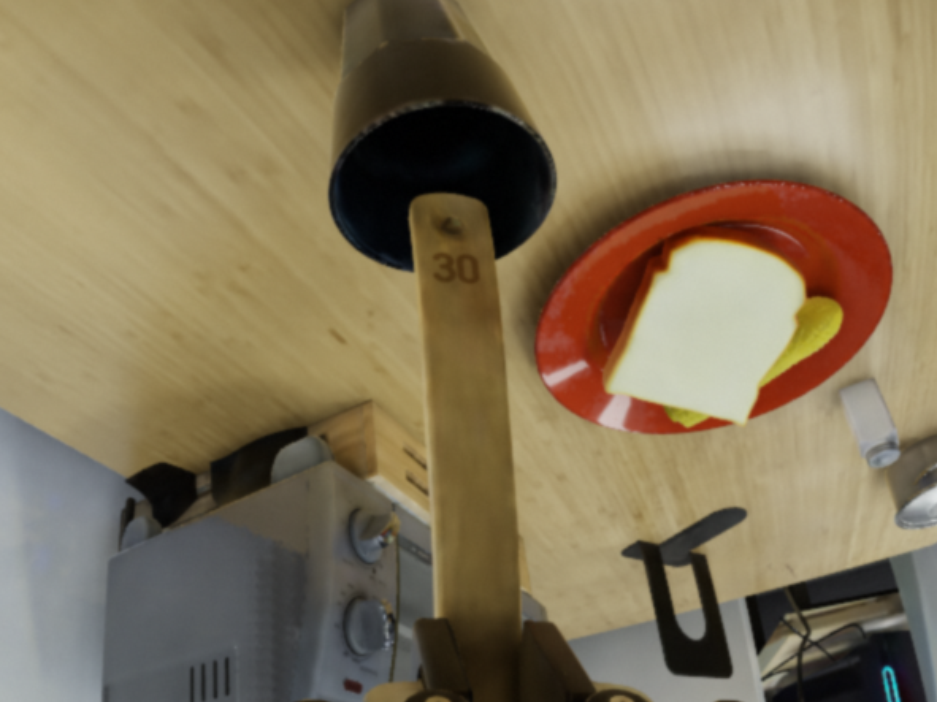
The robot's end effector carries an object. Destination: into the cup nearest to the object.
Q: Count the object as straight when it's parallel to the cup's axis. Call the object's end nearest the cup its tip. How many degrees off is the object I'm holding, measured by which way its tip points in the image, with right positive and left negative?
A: 5°
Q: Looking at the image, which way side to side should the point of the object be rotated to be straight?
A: Left
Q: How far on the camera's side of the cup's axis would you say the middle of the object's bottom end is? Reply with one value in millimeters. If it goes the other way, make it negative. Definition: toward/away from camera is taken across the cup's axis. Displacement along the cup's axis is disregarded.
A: 7.0
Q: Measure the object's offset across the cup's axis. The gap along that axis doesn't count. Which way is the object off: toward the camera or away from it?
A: Toward the camera, 7.0 mm.
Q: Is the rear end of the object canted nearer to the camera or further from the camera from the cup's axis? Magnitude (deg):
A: further, 3 degrees
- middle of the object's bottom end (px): (445, 200)
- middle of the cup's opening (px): (444, 195)
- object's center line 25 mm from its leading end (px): (451, 256)
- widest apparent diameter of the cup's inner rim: 218 px
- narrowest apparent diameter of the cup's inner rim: 163 px
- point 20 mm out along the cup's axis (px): (452, 234)
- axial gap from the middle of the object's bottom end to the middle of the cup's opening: 11.1 mm
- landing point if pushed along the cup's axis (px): (440, 179)
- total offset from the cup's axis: 7.0 mm
